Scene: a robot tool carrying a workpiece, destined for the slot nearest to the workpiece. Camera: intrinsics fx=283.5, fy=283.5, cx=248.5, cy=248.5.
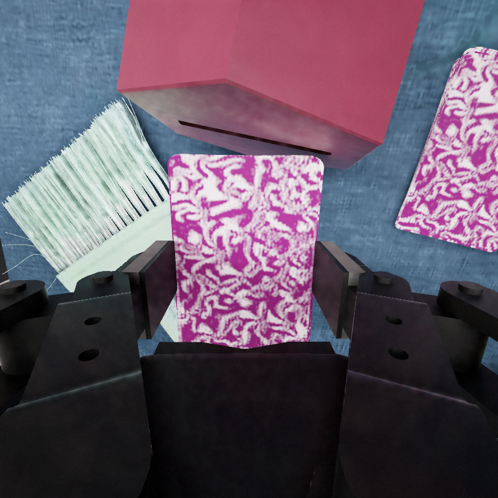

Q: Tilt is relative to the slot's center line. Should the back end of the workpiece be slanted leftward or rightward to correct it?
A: It should be slanted leftward.
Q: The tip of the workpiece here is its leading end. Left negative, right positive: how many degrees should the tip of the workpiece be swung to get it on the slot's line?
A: 13°
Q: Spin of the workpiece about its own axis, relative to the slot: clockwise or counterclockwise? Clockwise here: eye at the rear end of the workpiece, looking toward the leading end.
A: clockwise
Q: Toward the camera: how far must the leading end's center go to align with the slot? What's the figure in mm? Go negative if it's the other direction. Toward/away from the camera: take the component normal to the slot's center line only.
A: -3.5
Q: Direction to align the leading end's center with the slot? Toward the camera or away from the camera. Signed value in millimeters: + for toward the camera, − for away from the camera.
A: -3.5
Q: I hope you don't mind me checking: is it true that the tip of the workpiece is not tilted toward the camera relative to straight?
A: No
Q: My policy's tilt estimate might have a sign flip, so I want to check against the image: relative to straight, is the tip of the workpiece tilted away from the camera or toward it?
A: The tip is tilted toward the camera.
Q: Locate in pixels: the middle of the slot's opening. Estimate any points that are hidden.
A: (252, 137)
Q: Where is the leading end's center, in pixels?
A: (245, 154)
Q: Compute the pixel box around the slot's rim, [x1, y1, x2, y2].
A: [178, 120, 331, 154]
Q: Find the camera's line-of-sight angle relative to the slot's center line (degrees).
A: 78
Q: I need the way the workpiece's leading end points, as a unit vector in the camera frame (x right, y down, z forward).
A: [0.01, -0.96, -0.27]
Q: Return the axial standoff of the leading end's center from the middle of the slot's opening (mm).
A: 7.2
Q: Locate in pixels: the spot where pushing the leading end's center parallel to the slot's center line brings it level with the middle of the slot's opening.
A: (249, 135)
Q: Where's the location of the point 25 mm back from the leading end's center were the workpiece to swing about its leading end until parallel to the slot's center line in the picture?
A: (231, 219)
